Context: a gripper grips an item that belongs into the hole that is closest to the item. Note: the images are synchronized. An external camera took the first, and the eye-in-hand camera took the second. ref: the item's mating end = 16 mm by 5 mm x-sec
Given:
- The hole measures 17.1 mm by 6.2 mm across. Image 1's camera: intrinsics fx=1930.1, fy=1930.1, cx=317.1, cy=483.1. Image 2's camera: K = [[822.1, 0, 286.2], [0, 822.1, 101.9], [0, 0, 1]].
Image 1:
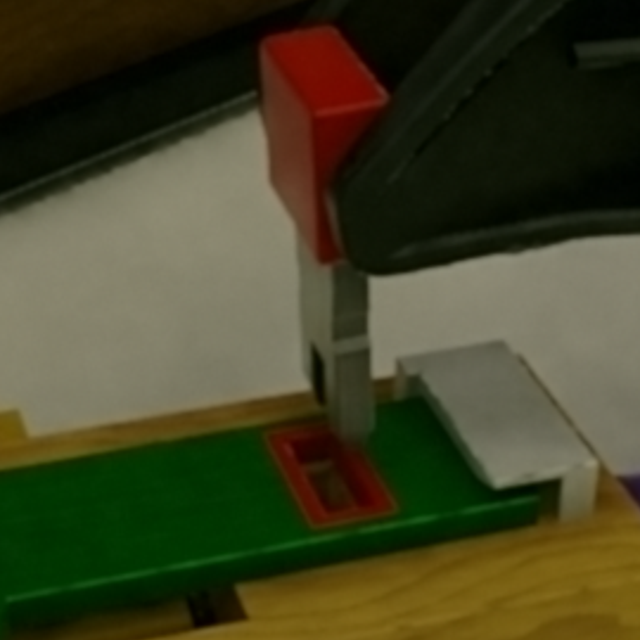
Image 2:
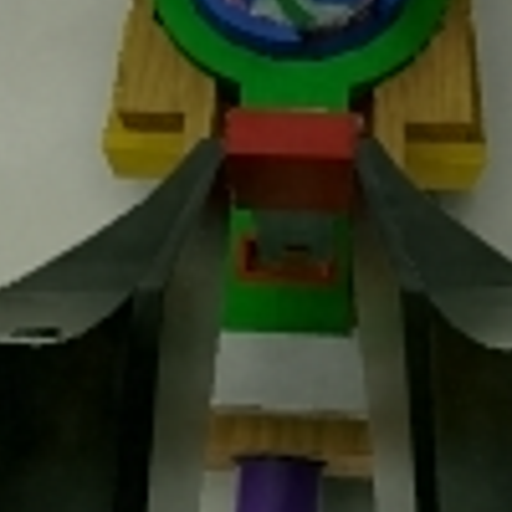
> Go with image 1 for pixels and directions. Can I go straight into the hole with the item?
No. Swing the item's rear end 2.5° to the right and 2.3° away from the viewer, pivoting on its lower end. Move the item 1.2 mm to the left and 2.7 mm toward the viewer. Then push it straight in.
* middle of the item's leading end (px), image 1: (338, 423)
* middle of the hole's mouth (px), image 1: (328, 471)
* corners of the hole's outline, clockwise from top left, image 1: (286, 440), (331, 432), (373, 503), (326, 512)
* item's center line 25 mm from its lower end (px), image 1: (331, 263)
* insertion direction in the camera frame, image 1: [0.00, 0.81, 0.58]
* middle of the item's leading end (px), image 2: (296, 257)
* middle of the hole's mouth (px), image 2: (287, 258)
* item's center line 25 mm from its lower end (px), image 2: (294, 205)
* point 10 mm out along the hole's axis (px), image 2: (286, 241)
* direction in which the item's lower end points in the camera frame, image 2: [0.03, 0.56, 0.83]
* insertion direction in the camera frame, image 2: [0.01, 0.51, 0.86]
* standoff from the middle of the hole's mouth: 6.1 mm
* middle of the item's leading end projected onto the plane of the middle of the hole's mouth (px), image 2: (296, 266)
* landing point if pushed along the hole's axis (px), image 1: (337, 460)
